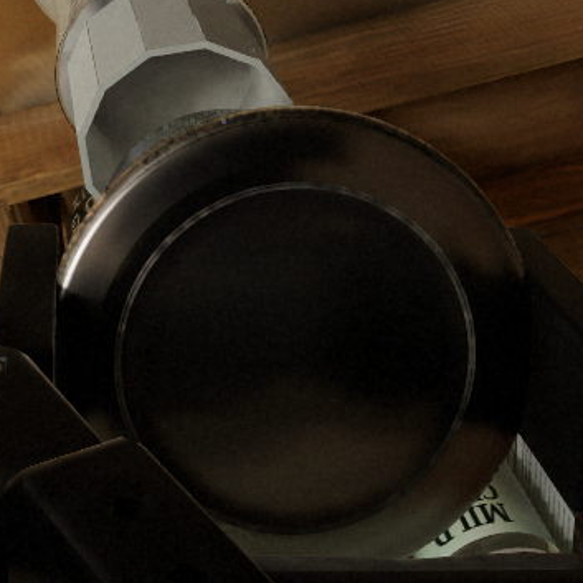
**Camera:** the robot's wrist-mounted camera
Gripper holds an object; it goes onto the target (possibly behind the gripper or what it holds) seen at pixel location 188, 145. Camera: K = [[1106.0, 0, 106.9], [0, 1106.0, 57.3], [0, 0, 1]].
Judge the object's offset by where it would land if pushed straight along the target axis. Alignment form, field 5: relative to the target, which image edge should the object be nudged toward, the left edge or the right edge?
Left edge
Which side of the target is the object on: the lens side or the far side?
the far side
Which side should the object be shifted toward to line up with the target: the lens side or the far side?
the lens side
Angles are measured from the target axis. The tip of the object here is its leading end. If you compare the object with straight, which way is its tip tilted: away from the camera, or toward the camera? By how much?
Away from the camera, 16.0 degrees
